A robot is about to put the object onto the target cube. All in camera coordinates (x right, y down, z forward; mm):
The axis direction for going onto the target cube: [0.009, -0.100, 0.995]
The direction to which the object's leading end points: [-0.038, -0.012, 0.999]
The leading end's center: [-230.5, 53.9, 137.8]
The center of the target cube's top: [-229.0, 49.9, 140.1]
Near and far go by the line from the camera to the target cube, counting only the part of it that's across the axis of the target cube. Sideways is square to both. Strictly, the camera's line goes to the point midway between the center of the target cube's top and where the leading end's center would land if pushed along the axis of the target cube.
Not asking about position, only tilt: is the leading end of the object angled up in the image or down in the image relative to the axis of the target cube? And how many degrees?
4 degrees down
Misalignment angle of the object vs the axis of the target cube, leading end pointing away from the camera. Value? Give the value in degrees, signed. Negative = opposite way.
+4
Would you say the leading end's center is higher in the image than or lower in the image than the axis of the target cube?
Lower
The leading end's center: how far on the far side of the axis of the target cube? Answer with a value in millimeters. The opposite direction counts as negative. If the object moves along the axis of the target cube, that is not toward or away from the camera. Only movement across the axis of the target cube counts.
+2
